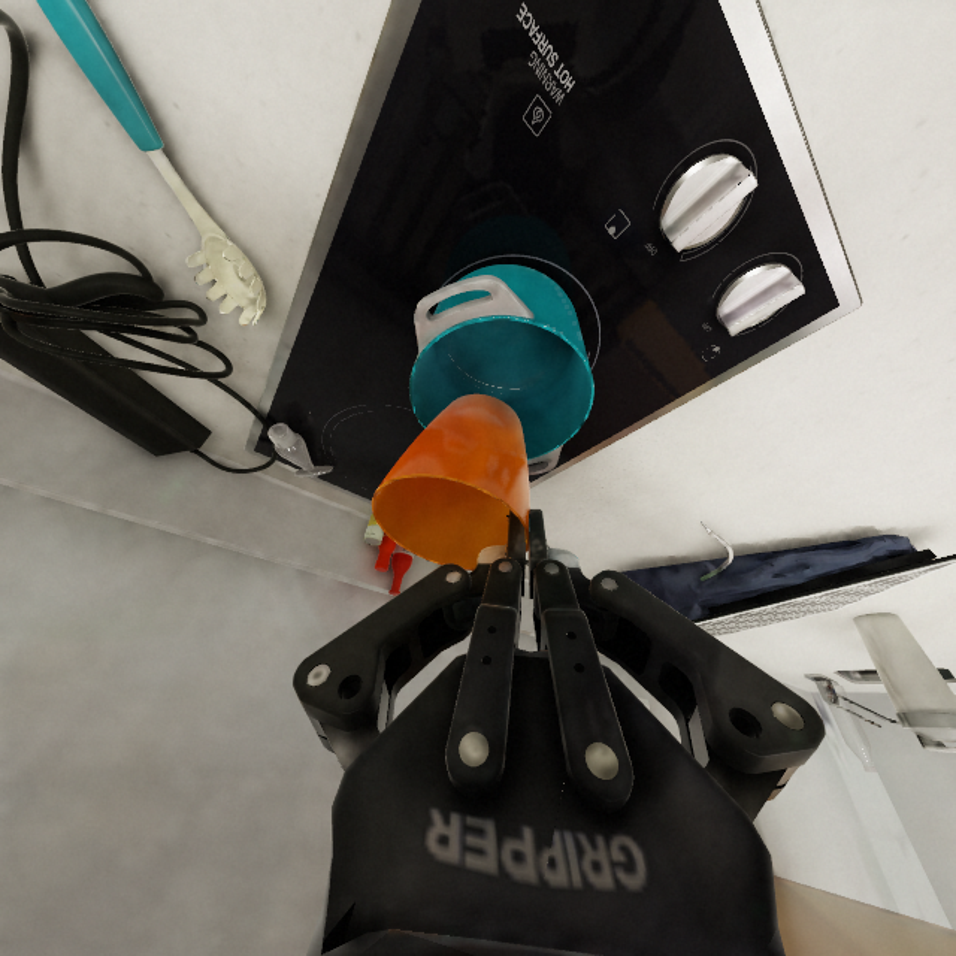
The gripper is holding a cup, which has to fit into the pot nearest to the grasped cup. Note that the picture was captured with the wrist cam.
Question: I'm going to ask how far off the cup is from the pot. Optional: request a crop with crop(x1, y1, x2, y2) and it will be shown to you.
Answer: crop(330, 230, 740, 640)
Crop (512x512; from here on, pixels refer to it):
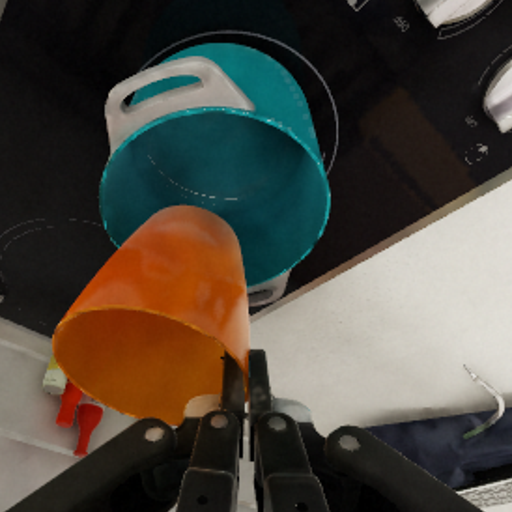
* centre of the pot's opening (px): (211, 219)
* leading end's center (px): (190, 246)
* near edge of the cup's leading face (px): (193, 204)
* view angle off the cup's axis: 41.1°
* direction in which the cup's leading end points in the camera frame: [0.22, -0.73, 0.65]
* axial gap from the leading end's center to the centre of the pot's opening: 10.3 mm
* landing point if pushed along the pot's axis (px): (192, 232)

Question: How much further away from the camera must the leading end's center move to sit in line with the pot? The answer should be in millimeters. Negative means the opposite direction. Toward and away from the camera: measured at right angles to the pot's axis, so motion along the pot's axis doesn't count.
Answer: -10.3

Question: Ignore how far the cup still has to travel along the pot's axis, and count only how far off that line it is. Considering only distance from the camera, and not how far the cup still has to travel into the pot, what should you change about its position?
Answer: Move it closer to the camera

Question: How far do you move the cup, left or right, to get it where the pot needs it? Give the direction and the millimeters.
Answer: 9.4 mm right

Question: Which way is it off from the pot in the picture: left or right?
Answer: Left

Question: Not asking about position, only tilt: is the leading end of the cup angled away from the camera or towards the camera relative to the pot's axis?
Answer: away

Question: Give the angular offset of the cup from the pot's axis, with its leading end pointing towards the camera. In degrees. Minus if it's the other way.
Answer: -4.7

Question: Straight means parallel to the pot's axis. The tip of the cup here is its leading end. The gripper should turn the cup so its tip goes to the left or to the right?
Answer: So the tip goes to the left.

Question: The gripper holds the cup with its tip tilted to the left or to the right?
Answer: The tip is tilted to the right.
